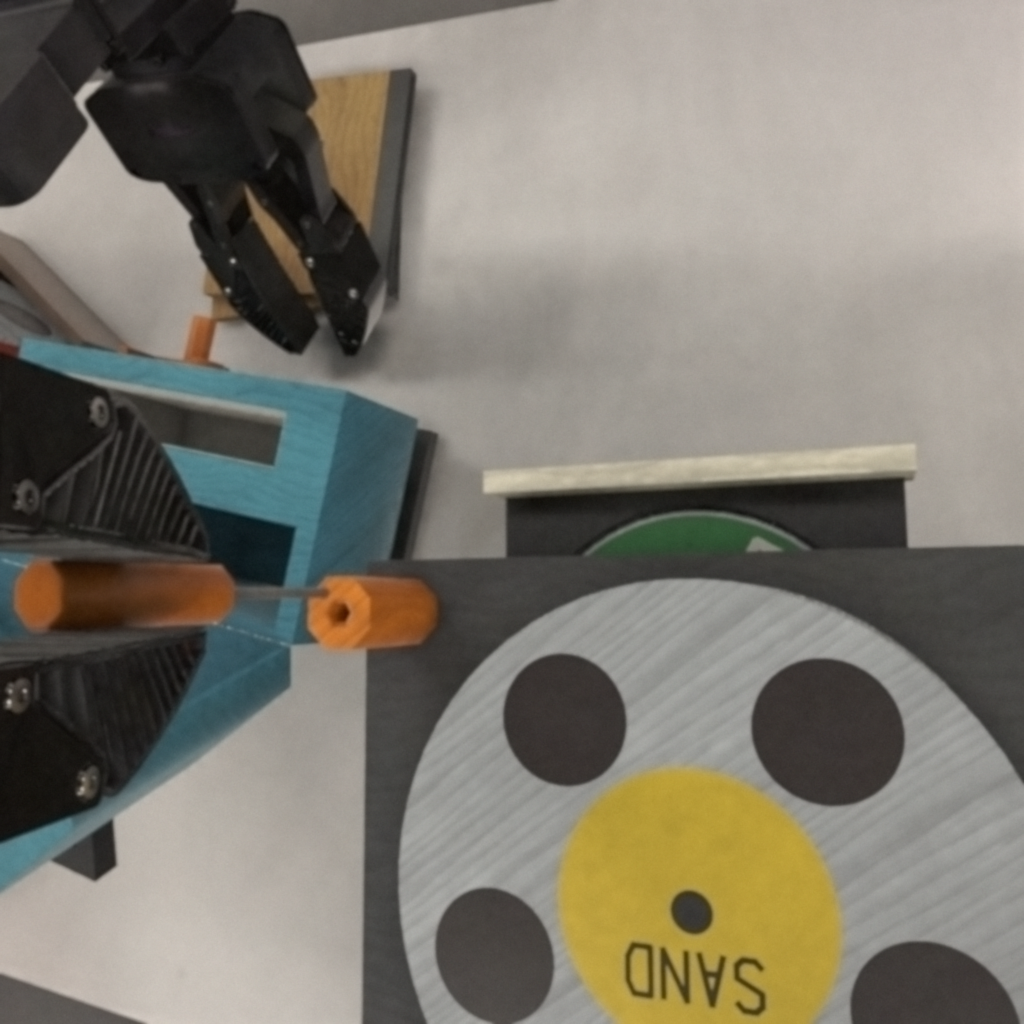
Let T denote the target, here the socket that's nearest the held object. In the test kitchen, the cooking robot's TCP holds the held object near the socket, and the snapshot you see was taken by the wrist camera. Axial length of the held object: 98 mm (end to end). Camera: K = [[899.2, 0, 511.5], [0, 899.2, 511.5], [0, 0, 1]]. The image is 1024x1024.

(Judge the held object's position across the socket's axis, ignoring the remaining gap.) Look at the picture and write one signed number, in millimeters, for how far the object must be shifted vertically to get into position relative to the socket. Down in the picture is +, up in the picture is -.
+6.0 mm
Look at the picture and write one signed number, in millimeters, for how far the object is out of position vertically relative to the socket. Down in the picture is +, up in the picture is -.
-6.0 mm
